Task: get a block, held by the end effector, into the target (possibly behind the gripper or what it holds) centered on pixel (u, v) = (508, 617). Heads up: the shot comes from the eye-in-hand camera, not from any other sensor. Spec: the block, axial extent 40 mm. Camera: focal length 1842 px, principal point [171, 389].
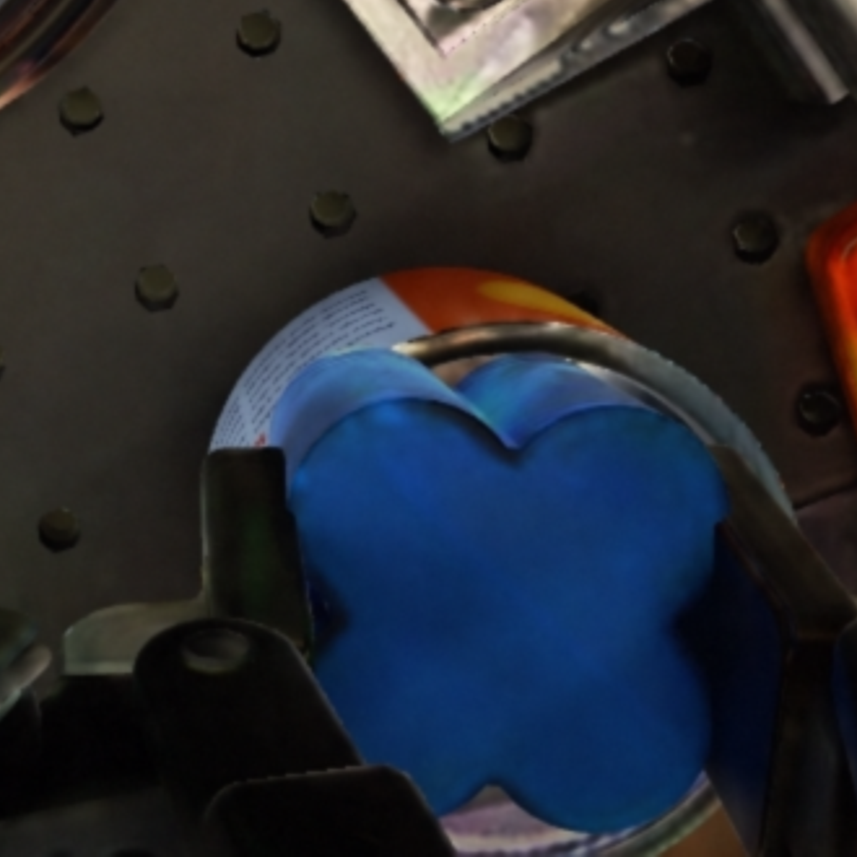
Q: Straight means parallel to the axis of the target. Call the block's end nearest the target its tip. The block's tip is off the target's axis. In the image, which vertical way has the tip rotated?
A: Down
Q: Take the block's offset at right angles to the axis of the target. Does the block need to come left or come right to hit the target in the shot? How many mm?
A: Right, 8.2 mm
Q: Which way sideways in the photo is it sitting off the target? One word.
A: left
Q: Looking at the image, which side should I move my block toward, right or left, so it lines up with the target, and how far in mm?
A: Right, 8.2 mm
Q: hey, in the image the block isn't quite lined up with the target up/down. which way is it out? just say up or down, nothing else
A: up
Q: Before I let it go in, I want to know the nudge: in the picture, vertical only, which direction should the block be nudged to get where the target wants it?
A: Down
